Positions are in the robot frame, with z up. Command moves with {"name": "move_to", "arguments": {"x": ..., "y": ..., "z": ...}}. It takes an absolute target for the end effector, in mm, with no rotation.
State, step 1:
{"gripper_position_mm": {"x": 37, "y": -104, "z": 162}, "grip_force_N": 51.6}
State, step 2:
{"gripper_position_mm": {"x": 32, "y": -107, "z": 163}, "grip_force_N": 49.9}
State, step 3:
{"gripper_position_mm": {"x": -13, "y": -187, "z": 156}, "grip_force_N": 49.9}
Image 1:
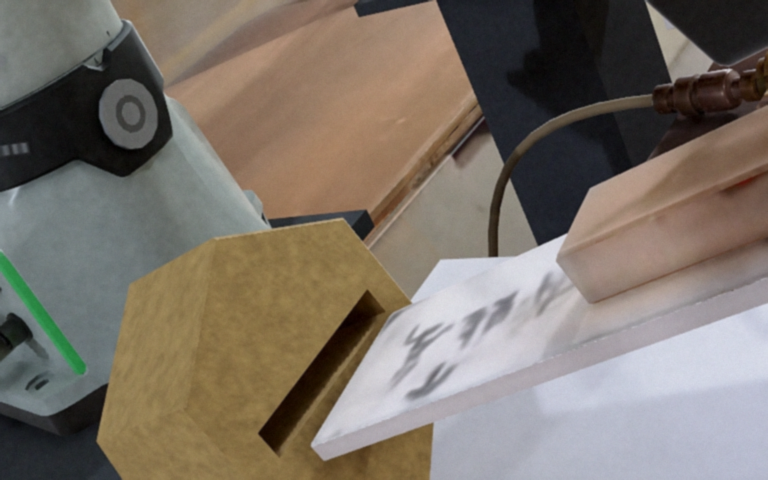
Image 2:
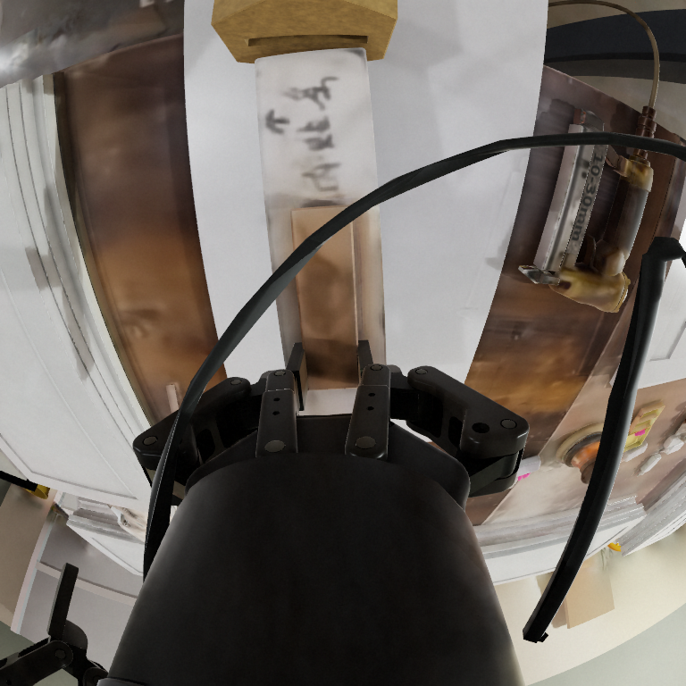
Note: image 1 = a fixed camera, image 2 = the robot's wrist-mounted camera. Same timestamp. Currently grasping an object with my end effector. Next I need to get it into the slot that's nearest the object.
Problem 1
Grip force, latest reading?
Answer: 49.9 N

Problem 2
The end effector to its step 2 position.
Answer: {"name": "move_to", "arguments": {"x": 32, "y": -107, "z": 163}}

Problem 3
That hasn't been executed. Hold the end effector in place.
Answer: {"name": "move_to", "arguments": {"x": -13, "y": -187, "z": 156}}
